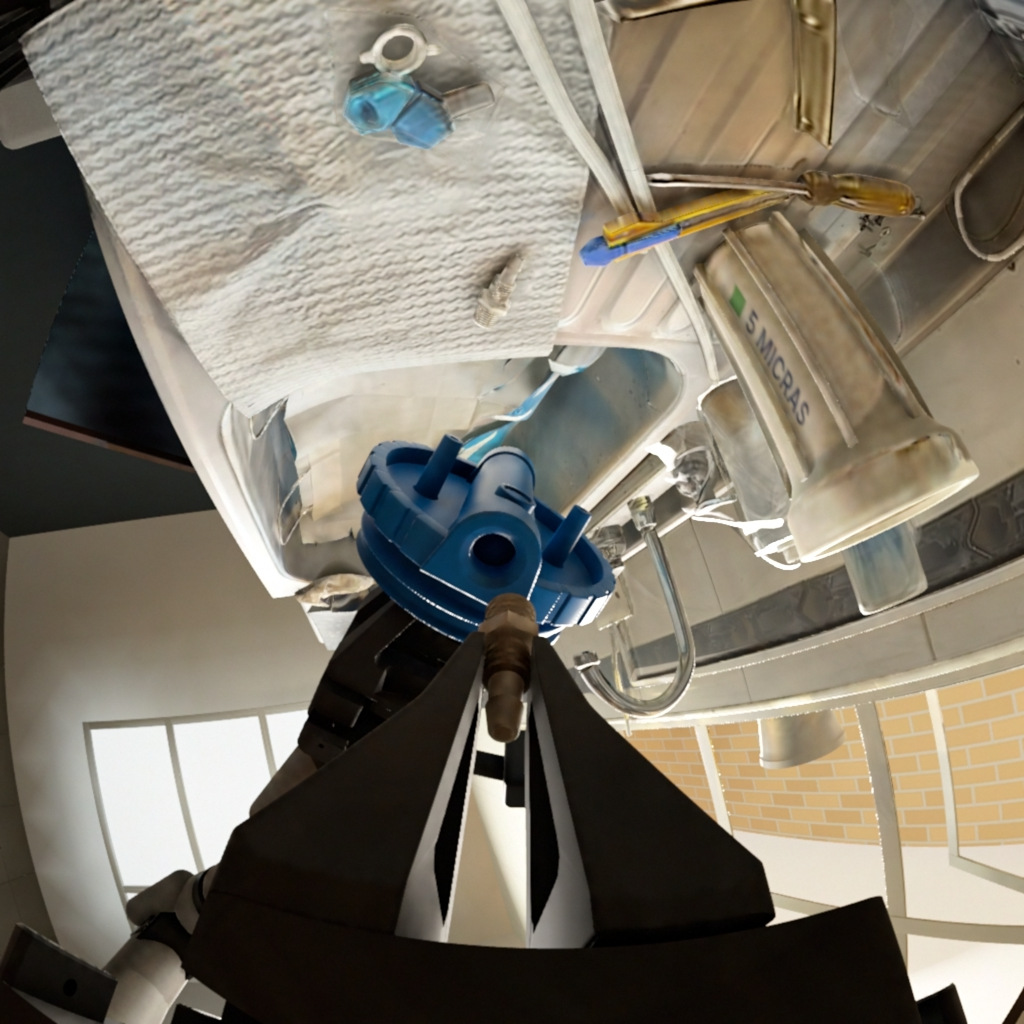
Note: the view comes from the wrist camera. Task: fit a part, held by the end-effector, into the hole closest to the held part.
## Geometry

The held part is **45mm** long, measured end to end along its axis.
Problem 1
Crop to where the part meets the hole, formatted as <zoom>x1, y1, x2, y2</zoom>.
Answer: <zoom>380, 460, 690, 770</zoom>
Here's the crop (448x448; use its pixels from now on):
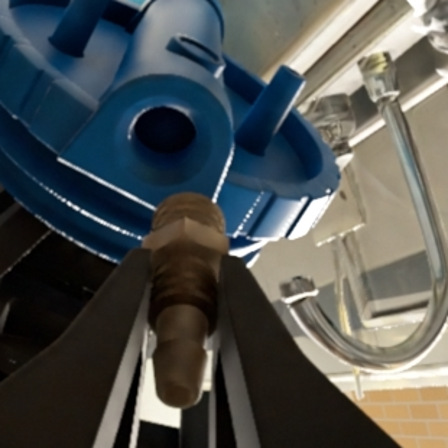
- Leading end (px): (188, 221)
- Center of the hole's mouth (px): (162, 142)
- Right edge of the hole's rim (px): (206, 146)
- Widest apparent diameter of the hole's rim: 87 px
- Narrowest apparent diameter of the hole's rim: 80 px
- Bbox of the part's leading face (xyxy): [152, 190, 224, 251]
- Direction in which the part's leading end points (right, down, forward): [0.03, -0.35, 0.93]
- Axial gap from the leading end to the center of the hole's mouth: 14.6 mm
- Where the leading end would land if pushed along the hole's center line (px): (190, 187)
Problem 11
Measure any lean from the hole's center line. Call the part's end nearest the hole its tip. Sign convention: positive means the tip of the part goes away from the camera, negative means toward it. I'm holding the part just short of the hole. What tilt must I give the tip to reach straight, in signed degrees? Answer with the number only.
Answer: 4
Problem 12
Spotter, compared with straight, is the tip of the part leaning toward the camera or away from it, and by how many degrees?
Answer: Toward the camera, 4°
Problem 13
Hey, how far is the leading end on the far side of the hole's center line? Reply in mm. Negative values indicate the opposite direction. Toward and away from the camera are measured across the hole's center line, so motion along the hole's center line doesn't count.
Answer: +9.3
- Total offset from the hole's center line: 11.3 mm
